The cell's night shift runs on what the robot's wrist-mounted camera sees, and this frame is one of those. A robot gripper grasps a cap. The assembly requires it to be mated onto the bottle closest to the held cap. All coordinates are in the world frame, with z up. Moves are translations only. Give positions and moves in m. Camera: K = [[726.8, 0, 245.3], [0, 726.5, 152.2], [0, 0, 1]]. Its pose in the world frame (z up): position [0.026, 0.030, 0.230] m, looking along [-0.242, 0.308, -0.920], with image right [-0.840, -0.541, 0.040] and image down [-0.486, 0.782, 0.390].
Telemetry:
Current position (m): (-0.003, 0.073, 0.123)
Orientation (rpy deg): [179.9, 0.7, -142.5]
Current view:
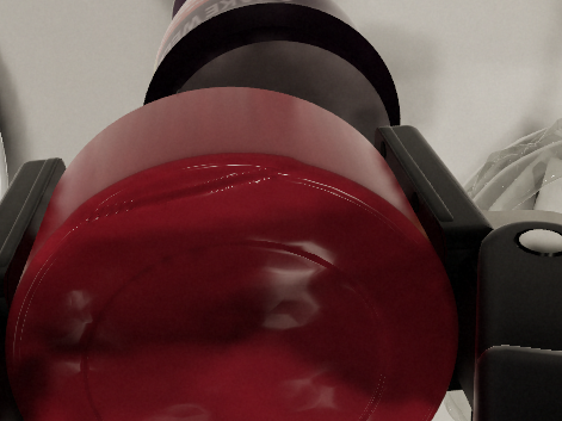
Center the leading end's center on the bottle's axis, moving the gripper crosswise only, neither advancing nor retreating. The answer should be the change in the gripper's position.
(-0.008, -0.005, 0.000)
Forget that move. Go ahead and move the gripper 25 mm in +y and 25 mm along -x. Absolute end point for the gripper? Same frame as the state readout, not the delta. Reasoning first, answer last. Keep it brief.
Now at (-0.003, 0.073, 0.123)
Move by (-0.025, 0.025, 0.000)
x: -0.003 - 0.025 = -0.028
y: 0.073 + 0.025 = 0.098
z: 0.123 + 0.000 = 0.123
Final answer: (-0.028, 0.098, 0.123)
